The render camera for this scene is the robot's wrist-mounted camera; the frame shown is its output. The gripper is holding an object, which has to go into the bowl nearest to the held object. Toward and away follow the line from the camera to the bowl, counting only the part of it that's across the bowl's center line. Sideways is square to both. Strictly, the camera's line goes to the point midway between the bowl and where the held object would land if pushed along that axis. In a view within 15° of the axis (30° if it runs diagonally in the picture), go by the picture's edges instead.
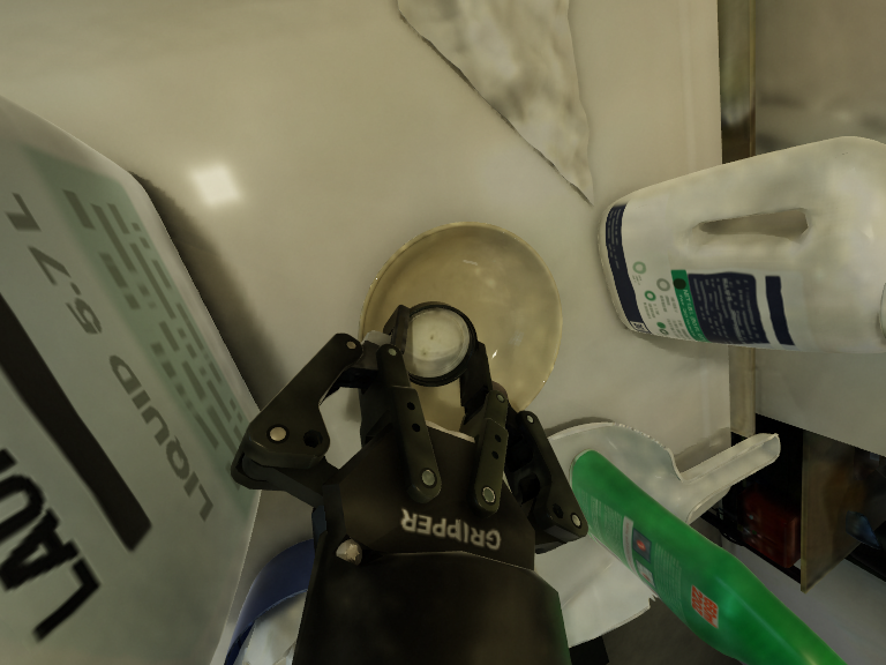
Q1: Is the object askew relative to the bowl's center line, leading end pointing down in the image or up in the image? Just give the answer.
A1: Up
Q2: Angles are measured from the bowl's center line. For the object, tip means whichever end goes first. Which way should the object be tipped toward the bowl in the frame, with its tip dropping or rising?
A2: dropping
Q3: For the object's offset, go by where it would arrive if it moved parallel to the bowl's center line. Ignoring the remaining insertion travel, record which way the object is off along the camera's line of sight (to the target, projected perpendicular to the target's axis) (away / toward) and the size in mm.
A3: Toward, 25.0 mm
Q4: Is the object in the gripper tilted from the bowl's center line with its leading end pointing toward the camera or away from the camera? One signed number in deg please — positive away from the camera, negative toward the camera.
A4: 3
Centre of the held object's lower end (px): (431, 340)
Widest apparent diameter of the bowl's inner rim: 215 px
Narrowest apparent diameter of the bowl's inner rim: 192 px
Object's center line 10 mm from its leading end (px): (435, 345)
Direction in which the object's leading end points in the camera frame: [-0.24, -0.26, 0.94]
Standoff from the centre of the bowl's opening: 0.50 cm
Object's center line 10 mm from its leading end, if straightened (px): (436, 344)
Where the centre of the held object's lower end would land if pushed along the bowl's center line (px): (429, 339)
